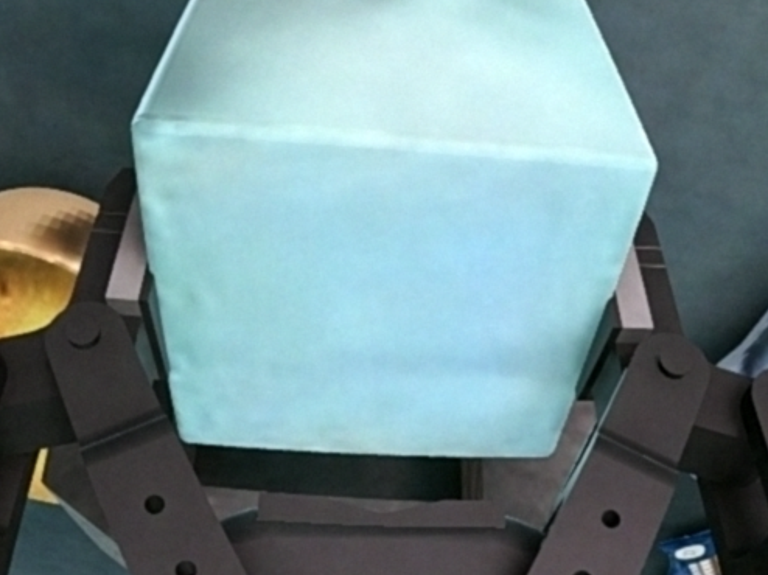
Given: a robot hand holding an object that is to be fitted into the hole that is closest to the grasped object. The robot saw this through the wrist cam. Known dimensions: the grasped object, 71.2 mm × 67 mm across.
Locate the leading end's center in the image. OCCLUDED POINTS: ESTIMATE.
(368, 326)
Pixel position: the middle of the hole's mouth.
(331, 362)
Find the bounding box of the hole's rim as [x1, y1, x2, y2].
[163, 238, 483, 503]
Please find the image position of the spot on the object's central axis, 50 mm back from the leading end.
(386, 131)
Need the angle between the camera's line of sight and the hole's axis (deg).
27.9°
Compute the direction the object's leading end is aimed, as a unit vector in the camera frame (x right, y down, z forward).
[-0.15, 0.78, 0.61]
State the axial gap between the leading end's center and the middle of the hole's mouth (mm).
24 mm
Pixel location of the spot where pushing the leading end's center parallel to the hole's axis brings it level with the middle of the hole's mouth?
(363, 376)
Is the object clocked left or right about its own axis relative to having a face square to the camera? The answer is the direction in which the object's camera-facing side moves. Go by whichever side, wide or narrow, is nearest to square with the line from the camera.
right
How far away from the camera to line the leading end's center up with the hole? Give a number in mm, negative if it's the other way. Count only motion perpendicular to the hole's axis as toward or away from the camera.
3
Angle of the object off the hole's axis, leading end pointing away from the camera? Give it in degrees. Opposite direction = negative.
-12.0
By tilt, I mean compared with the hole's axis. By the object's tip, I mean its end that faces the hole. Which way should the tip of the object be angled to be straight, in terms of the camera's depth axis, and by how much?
Away from the camera, 12.0°
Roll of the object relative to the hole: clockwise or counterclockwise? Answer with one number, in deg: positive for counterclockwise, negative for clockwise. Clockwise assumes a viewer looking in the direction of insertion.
1.2
